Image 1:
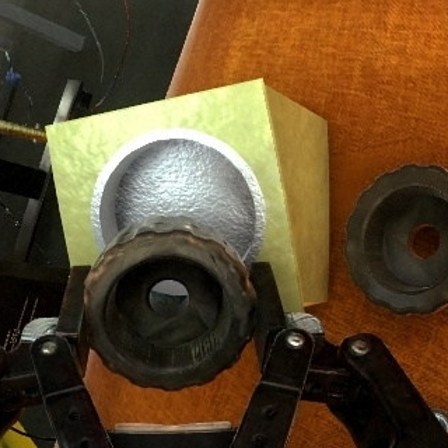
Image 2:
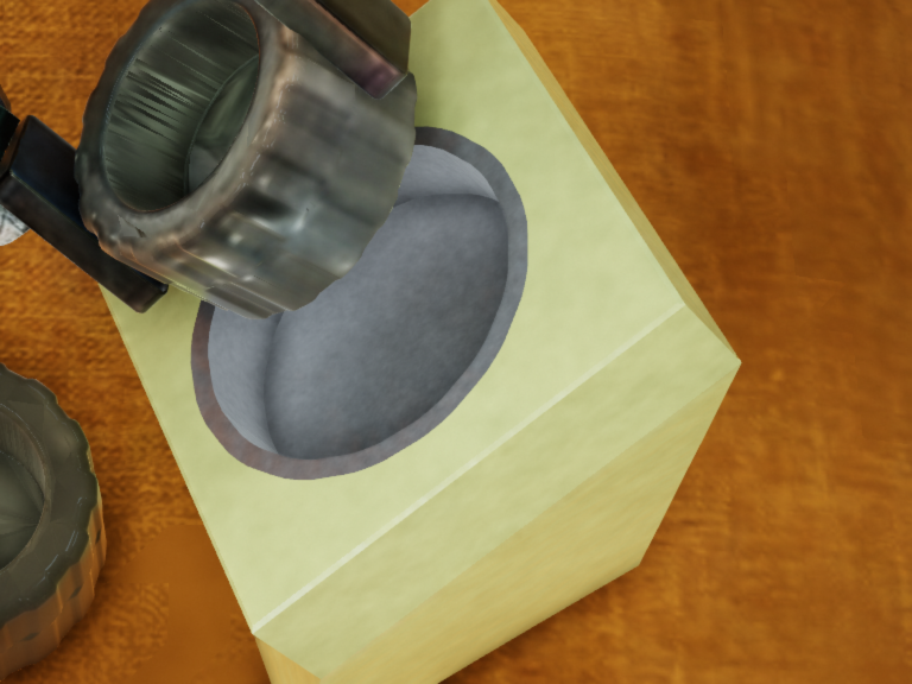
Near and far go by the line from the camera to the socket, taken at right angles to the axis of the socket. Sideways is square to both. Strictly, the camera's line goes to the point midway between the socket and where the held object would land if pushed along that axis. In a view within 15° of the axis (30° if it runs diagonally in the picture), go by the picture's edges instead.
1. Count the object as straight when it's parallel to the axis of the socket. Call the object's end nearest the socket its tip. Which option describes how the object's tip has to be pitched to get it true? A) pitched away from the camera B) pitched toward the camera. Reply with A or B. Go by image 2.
A
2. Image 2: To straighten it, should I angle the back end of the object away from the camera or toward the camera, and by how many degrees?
Toward the camera, 6 degrees
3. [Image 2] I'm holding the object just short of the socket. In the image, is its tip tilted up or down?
Up
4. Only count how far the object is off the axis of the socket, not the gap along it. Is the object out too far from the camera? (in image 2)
Yes
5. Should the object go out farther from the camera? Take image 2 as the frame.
No
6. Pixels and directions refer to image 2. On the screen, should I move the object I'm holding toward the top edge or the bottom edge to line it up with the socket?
bottom
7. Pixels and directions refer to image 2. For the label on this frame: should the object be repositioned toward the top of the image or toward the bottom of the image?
Bottom
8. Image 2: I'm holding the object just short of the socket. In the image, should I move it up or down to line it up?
down
